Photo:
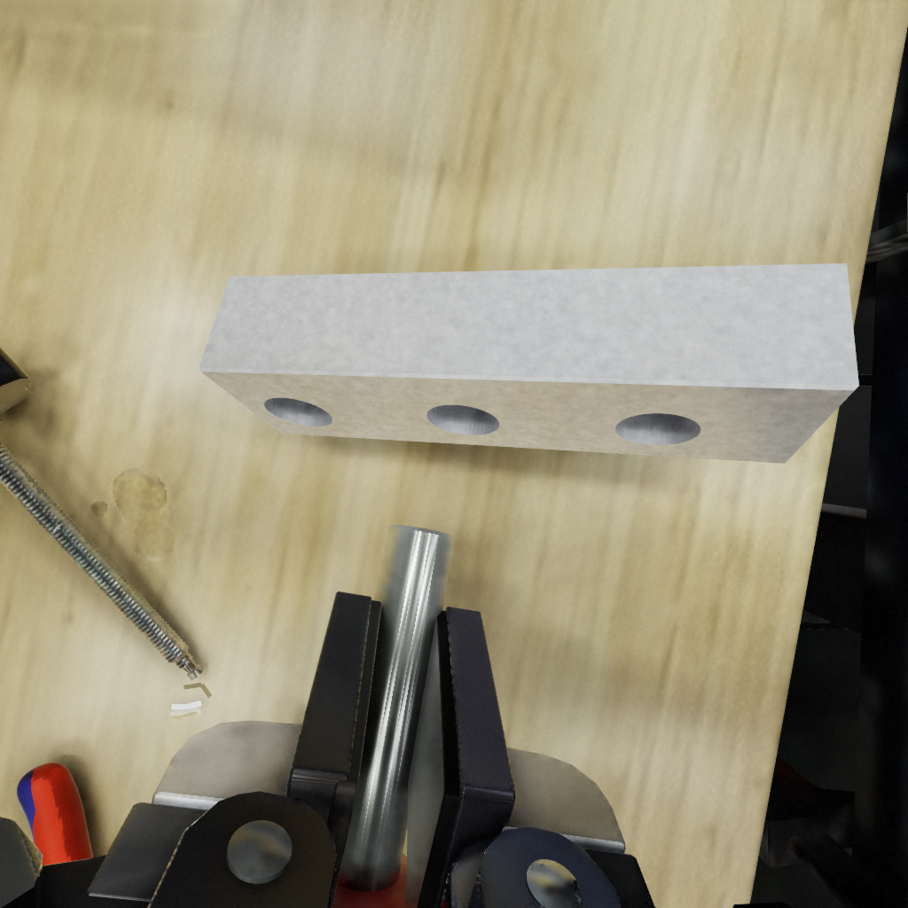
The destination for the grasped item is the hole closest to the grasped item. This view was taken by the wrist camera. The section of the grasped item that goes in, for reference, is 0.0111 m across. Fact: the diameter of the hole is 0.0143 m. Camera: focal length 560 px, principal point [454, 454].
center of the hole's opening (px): [462, 420]
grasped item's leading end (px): [421, 530]
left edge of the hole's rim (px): [426, 414]
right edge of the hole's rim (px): [499, 426]
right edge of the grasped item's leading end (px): [454, 536]
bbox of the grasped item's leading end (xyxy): [387, 523, 454, 536]
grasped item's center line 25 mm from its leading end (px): [392, 692]
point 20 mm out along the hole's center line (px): [447, 520]
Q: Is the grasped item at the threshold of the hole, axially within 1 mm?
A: no
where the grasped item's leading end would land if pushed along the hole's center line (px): [444, 395]
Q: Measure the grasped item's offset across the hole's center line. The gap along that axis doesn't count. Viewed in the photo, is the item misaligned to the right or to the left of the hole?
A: Left
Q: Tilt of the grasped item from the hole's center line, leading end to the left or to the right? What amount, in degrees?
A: 0.6° right
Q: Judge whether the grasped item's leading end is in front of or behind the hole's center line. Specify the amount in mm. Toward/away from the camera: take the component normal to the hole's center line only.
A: 10 mm in front
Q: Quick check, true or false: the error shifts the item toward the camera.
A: True
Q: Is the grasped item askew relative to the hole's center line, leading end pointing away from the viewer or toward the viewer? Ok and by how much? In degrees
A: 6.1° toward
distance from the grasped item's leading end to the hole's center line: 11 mm
